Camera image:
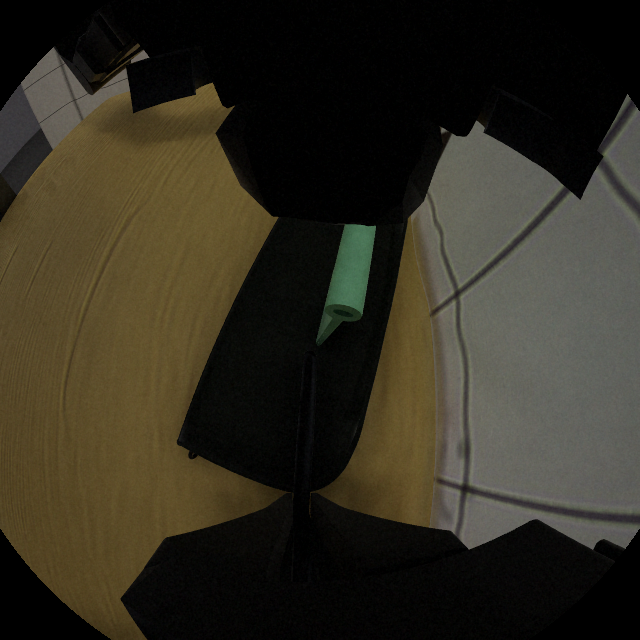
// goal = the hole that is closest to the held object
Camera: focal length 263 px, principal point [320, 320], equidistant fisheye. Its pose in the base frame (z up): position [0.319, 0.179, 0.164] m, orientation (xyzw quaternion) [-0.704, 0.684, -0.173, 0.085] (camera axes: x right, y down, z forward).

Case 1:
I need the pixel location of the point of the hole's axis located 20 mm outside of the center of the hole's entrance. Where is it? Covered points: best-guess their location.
[331, 368]
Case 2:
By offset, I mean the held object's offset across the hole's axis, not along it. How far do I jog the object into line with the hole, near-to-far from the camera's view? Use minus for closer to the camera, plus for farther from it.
-10 mm
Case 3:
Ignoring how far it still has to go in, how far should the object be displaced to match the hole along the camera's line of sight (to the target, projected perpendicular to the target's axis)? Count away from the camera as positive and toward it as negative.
-10 mm
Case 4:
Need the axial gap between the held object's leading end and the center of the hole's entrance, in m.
0.013 m
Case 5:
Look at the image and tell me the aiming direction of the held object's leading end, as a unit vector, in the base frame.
[0.96, -0.03, 0.27]
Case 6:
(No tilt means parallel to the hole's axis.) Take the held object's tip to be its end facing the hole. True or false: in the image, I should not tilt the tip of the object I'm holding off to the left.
True
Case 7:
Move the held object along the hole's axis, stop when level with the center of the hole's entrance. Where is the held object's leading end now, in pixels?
[318, 319]
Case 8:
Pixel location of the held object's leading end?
[310, 350]
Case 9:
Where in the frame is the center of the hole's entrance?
[343, 313]
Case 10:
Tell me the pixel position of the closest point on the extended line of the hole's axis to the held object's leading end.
[335, 348]
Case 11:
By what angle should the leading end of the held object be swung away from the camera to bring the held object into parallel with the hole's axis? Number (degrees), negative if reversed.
17
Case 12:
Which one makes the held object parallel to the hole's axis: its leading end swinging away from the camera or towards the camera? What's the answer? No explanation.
Away
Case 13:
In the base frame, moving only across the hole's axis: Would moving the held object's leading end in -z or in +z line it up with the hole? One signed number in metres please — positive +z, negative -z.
0.011
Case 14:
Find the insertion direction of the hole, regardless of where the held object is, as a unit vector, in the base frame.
[0.98, -0.22, 0.00]
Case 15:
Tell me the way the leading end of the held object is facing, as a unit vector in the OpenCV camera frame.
[0.07, -0.99, 0.10]
